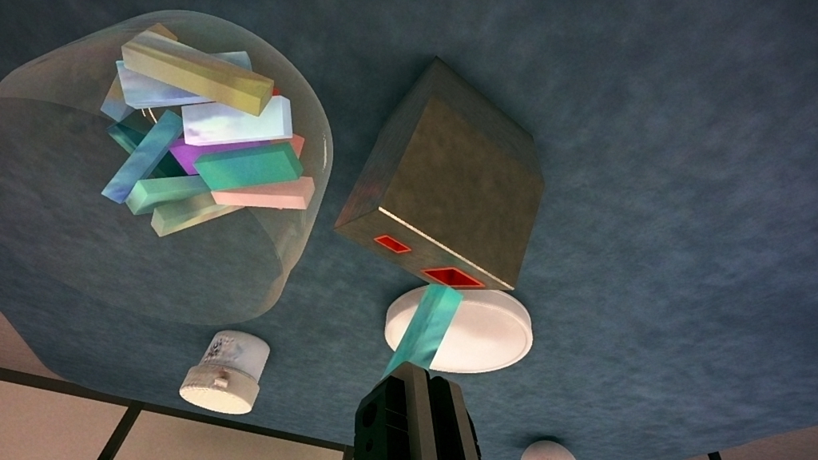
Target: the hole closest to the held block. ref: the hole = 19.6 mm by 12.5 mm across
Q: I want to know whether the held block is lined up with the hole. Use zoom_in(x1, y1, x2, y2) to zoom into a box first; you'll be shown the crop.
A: zoom_in(350, 250, 520, 420)
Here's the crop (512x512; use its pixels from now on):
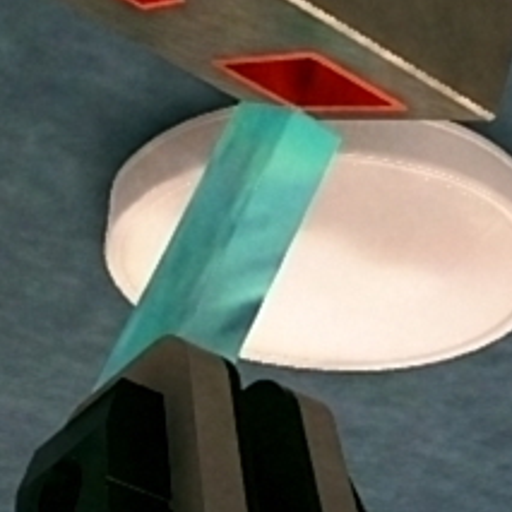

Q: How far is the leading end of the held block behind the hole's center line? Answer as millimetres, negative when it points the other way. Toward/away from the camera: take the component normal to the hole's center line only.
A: 3

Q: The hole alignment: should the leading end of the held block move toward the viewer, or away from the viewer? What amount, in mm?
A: 3 mm toward

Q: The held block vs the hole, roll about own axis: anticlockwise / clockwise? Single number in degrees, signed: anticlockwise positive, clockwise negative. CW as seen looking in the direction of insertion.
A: 3

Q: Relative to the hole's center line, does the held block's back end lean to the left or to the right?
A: Left

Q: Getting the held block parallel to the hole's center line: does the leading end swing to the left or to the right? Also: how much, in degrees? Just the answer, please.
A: 6 degrees left

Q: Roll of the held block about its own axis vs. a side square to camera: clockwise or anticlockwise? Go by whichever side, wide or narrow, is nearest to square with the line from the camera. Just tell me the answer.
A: Clockwise

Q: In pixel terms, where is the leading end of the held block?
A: [289, 117]

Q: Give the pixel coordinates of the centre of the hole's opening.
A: [304, 84]

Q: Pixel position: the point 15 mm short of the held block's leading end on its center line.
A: [233, 231]

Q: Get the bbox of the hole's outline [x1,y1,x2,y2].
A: [221, 57, 395, 107]

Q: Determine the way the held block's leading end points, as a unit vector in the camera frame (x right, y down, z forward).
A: [0.46, -0.84, 0.28]

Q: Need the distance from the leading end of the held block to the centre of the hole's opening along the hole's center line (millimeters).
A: 4

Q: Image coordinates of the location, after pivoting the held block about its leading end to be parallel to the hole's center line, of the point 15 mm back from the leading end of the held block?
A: [246, 236]

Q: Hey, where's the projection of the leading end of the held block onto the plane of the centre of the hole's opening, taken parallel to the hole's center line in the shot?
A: [299, 89]
